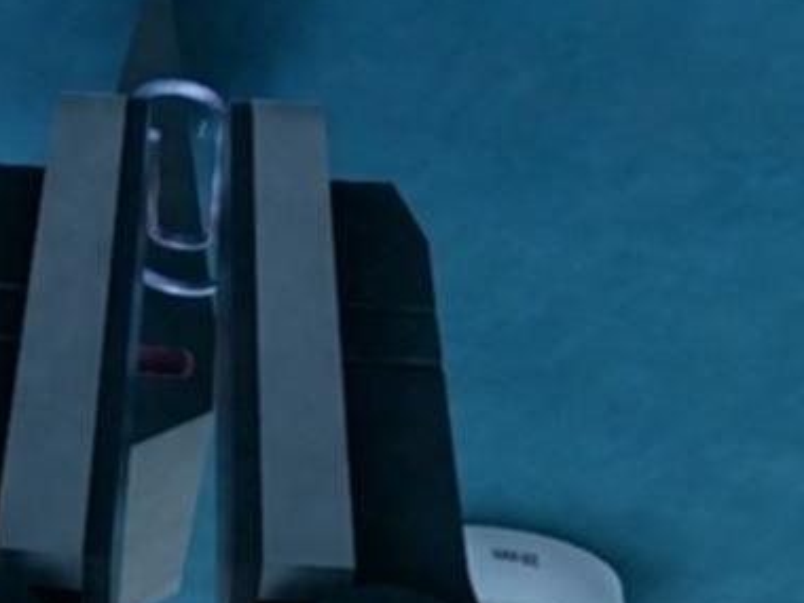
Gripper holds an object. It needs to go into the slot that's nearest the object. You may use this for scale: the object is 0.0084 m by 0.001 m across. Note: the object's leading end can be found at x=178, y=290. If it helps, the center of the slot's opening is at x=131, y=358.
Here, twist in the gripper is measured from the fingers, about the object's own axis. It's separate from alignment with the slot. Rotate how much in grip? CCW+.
+7°
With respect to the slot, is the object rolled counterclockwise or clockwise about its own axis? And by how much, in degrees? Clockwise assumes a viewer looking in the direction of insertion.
7° clockwise
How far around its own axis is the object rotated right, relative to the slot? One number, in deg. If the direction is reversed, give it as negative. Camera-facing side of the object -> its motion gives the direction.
-7
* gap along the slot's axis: 11.1 mm
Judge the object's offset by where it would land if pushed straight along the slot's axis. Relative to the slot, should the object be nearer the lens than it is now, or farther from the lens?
Nearer
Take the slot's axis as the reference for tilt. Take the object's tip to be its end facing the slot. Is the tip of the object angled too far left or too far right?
Too far right
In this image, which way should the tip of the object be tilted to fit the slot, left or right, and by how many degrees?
Left, 3 degrees
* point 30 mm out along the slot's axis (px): x=153, y=167
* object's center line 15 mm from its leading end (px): x=182, y=191
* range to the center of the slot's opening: 15.1 cm
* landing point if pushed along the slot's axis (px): x=168, y=354
